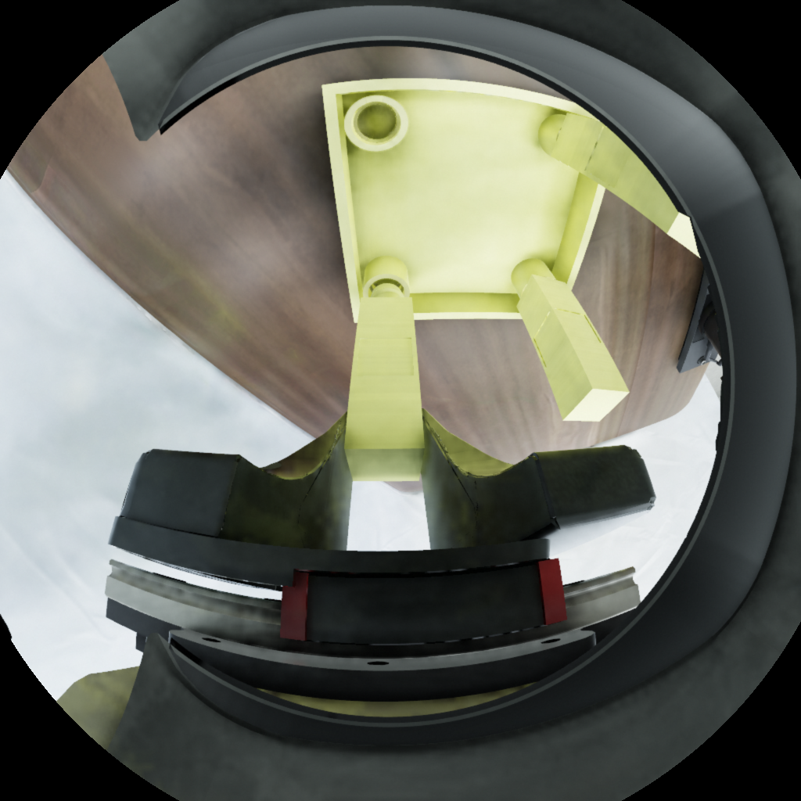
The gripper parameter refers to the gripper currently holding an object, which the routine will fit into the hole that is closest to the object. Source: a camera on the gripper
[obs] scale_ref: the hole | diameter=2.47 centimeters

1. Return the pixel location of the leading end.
(386, 295)
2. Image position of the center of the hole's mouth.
(386, 293)
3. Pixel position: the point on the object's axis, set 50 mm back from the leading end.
(385, 344)
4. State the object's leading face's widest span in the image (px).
31 px
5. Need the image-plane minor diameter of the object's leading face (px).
25 px
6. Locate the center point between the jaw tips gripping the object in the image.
(385, 406)
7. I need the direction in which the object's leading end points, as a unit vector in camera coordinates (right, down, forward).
[-0.02, -0.78, 0.62]
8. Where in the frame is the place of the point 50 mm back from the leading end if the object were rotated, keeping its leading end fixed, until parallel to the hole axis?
(387, 347)
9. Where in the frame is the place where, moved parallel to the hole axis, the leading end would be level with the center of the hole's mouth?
(386, 293)
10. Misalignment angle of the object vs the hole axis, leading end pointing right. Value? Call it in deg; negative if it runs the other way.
1
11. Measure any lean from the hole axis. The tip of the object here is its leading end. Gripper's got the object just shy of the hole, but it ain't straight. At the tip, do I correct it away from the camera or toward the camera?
Toward
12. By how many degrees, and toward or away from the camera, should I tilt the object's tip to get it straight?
3 degrees, toward the camera.
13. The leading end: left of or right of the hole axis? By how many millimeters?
right, 0.3 mm
